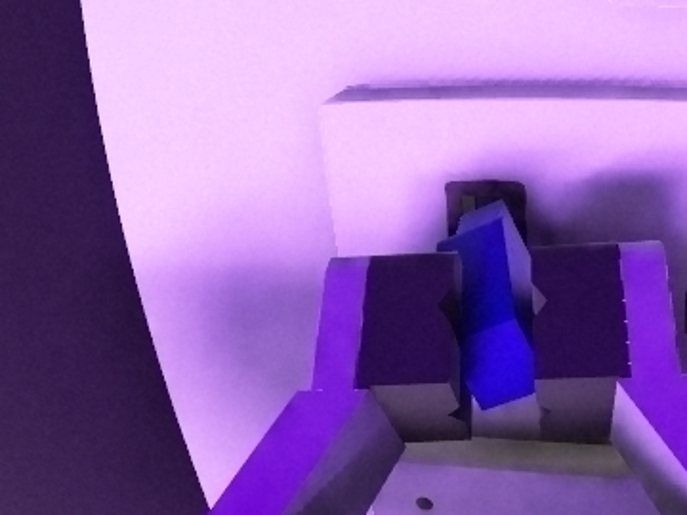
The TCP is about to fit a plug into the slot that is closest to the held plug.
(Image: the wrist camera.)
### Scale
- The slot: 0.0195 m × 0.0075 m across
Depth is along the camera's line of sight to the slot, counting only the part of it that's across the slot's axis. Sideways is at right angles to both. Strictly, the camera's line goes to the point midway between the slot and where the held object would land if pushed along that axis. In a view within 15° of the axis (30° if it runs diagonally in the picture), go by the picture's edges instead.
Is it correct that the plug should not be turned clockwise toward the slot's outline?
No
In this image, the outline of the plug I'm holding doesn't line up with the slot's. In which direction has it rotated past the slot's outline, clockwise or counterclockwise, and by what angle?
Counterclockwise, 22°.
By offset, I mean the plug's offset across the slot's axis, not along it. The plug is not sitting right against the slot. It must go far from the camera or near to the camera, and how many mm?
Far from the camera, by 2.6 mm.
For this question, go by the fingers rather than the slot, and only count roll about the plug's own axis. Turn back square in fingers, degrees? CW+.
+21°
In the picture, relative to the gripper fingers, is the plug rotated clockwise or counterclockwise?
It's rotated counterclockwise.
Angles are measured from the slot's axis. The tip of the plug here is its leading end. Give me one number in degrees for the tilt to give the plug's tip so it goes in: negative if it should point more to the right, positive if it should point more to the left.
-7°
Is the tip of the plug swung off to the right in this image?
No.
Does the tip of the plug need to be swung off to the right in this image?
Yes.
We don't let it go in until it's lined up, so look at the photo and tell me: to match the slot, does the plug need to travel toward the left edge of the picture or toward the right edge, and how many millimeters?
Toward the left edge, 3.2 mm
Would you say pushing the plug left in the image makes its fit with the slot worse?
No
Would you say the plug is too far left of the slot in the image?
No
